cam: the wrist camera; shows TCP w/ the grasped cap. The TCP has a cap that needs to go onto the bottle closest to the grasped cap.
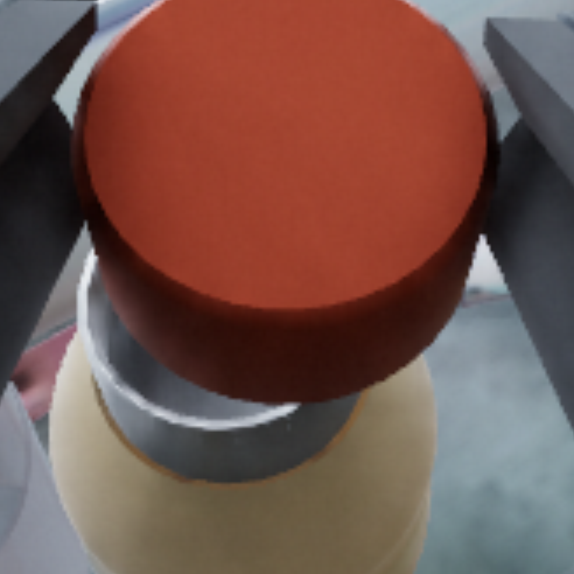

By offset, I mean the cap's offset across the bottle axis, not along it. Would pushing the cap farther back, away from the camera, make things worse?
No
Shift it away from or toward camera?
Away
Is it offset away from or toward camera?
Toward
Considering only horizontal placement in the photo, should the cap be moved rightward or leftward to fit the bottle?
It should be moved leftward.
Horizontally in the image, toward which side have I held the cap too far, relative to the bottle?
The right.
